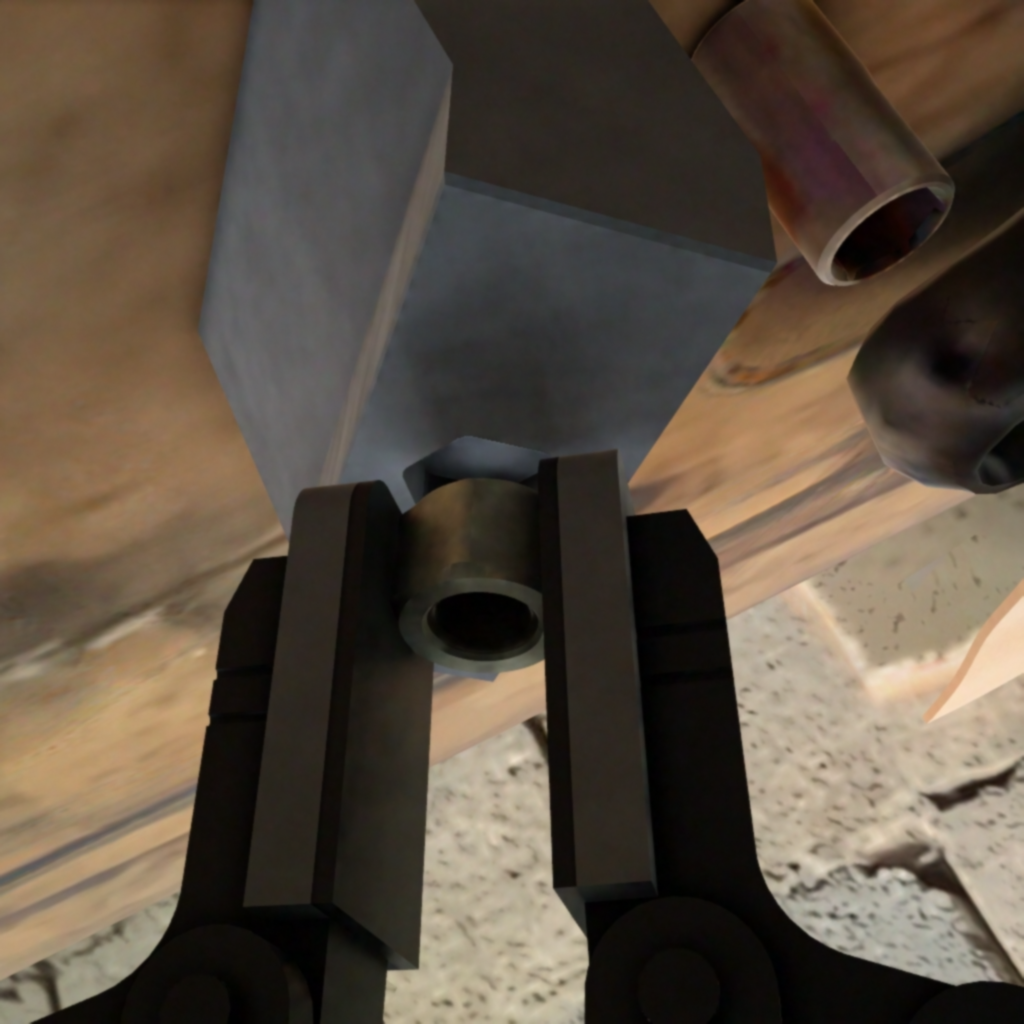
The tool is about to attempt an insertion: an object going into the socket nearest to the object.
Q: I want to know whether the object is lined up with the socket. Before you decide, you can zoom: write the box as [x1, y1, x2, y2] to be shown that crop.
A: [210, 210, 710, 710]
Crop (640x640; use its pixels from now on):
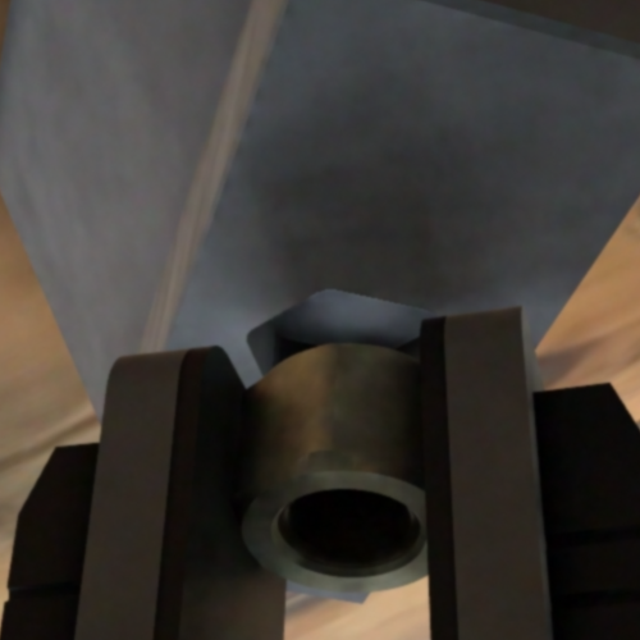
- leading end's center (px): [355, 410]
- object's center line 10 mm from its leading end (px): [349, 522]
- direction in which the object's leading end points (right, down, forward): [0.03, -0.76, 0.64]
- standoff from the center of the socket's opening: 11.0 mm
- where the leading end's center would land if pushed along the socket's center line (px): [359, 292]

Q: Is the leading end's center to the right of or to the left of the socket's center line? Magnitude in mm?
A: 0.4 mm right

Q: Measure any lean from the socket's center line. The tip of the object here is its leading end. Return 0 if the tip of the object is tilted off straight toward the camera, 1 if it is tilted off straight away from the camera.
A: 1

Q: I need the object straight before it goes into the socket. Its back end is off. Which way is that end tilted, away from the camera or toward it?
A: Toward the camera.

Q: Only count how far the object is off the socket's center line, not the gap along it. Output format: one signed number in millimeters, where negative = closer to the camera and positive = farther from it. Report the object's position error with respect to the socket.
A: -8.4

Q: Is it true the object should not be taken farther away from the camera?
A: No
